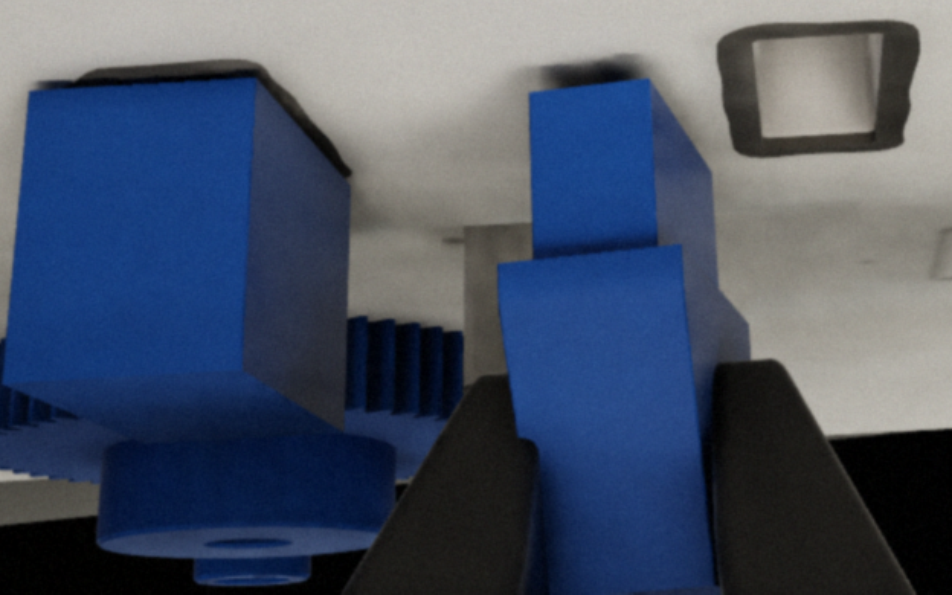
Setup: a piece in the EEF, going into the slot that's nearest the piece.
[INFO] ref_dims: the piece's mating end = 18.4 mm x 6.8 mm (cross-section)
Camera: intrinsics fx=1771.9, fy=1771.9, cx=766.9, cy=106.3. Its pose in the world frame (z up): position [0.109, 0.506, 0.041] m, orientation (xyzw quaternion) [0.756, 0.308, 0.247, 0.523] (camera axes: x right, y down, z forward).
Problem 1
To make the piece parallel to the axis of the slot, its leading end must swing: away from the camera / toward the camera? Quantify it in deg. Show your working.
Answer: If it were straight, the piece would be seen about 71° from end-on
It's seen about 72° from end-on
Its tail end leans 72 - 71 = 1° away from the camera, so its leading end points toward the camera
=> away, 1 degree

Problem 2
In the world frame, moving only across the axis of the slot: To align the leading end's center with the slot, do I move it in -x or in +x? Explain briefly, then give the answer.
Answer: Move right ≈ 11.5 mm, along [0.70, 0.72, 0.00]
Move away from the camera ≈ 0.4 mm, along [0.72, -0.70, 0.00]
x: 11.5 × 0.7 + 0.4 × 0.72 = 8.3 mm
=> +x

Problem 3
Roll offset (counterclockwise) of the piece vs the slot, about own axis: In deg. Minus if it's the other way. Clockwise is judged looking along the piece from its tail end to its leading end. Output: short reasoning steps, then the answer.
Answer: Across its leading end, its midline runs from (571, 141) to (683, 129)
Matched to the slot, that would run from (570, 139) to (684, 131)
So it's rolled about 7° counterclockwise
=> 7

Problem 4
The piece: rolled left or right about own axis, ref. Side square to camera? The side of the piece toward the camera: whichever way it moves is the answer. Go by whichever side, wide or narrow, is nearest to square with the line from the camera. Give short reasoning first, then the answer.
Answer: Across its leading end, its midline runs from (571, 141) to (683, 129)
Square to the camera, that would run from (569, 138) to (684, 132)
So it's rolled about 12° left
=> left

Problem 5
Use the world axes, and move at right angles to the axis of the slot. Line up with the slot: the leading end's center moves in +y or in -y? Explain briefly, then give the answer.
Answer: Move right ≈ 11.5 mm, along [0.70, 0.72, 0.00]
Move away from the camera ≈ 0.4 mm, along [0.72, -0.70, 0.00]
y: 11.5 × 0.72 + 0.4 × -0.7 = 8.0 mm
=> +y

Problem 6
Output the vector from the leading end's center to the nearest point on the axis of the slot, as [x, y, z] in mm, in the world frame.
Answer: [8.3, 8.0, 0.0]

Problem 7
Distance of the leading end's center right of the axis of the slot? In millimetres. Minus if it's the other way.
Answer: -11.5

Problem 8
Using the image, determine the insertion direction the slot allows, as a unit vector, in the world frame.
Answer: [0.00, 0.00, -1.00]

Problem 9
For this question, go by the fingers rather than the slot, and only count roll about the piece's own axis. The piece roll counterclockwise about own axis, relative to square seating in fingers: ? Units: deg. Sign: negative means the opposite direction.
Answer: 9

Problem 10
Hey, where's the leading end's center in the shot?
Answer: (627, 135)

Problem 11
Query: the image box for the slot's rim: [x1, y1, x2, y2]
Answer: [750, 32, 887, 149]

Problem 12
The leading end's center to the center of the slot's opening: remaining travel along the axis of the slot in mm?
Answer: 2.1 mm

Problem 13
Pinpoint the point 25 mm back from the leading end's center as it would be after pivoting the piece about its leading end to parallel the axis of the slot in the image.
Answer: (638, 570)

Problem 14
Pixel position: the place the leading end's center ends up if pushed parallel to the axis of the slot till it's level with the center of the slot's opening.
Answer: (626, 102)

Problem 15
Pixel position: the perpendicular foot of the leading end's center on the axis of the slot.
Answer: (821, 128)

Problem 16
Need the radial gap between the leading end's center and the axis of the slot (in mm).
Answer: 11.5 mm
